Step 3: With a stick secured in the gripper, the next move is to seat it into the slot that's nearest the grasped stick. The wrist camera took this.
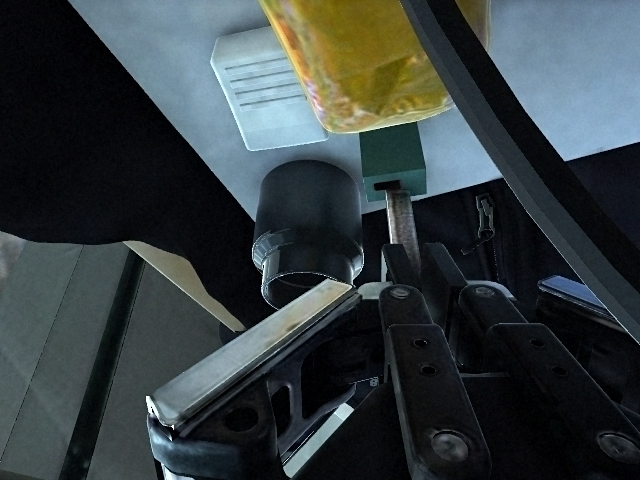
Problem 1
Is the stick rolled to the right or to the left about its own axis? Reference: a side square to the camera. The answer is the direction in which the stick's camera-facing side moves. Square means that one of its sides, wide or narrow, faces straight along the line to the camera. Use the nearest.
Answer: Right

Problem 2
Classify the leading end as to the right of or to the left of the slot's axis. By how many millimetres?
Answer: Right, 4 mm

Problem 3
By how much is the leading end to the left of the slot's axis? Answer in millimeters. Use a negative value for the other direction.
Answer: -4

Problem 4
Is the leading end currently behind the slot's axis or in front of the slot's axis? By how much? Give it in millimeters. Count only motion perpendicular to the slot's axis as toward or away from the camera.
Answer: Behind, 4 mm

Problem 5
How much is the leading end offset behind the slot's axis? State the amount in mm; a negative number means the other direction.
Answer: 4

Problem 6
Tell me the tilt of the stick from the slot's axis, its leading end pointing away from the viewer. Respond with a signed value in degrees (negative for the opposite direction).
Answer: -0.7
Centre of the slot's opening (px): x=387, y=185
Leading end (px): x=396, y=190
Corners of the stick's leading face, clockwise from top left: x=384, y=187, x=409, y=187, x=408, y=193, x=384, y=194
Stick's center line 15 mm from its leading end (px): x=400, y=217
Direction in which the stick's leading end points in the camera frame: [0.00, -0.80, 0.60]
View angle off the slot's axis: 46.3°
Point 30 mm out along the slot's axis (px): x=394, y=240
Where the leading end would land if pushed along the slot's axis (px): x=396, y=190
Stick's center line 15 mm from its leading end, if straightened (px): x=400, y=217
